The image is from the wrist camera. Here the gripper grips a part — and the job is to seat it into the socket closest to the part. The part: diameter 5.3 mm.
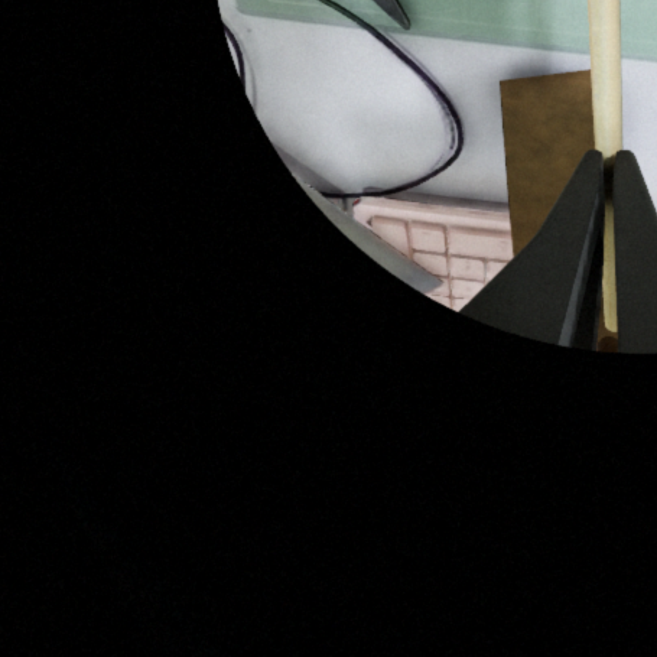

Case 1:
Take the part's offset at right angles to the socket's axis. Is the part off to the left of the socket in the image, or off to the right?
It's off to the right.
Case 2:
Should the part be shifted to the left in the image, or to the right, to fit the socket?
It should be shifted to the left.
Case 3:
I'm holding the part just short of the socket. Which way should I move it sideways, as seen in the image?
Left.
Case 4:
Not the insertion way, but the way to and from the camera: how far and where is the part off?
1.9 mm too close to the camera
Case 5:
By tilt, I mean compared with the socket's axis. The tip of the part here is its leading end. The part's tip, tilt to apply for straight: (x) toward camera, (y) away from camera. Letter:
y
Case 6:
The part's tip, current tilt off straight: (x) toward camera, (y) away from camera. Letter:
x
